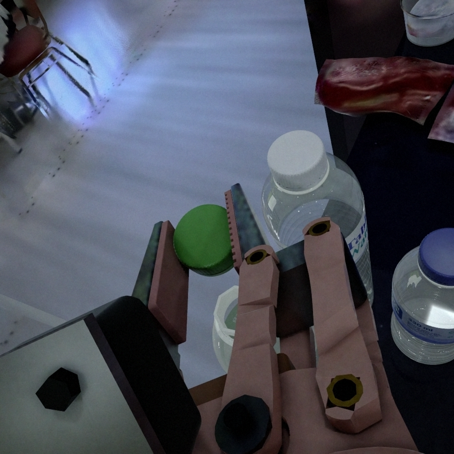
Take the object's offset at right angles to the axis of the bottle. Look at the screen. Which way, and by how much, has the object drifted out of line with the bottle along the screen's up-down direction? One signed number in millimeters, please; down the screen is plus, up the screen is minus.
-20.2 mm
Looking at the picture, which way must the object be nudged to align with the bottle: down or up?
Down
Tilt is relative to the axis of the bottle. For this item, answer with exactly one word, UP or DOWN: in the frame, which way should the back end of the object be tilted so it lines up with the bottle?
UP
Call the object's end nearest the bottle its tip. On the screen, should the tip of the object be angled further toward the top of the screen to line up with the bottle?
No
